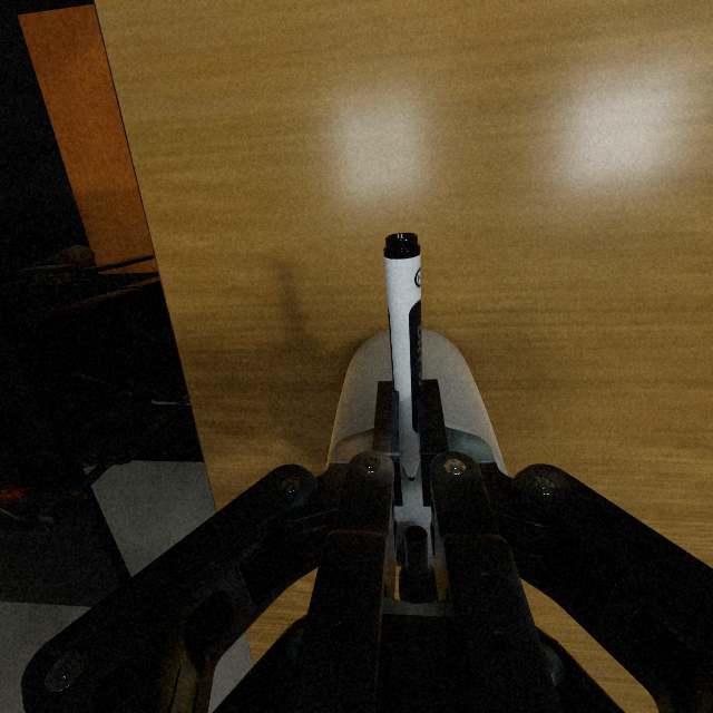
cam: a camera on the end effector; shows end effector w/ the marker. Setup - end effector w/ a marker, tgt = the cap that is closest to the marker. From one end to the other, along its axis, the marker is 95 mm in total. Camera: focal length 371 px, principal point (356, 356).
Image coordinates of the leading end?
(411, 481)
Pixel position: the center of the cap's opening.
(415, 533)
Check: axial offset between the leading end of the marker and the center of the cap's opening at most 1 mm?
no
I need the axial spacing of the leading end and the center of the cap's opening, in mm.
27.3
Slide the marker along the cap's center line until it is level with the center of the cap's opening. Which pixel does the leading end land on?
(414, 533)
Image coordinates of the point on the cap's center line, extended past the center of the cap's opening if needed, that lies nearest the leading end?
(412, 481)
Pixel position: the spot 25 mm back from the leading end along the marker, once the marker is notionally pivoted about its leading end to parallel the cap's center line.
(408, 427)
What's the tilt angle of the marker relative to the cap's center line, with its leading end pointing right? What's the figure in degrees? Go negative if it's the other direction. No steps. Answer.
-1
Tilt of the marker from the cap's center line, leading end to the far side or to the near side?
far side
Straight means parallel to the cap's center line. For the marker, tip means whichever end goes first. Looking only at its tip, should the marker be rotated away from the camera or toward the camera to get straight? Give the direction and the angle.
Toward the camera, 7°
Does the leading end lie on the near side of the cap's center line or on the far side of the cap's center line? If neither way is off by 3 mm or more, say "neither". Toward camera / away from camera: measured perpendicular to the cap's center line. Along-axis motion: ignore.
neither
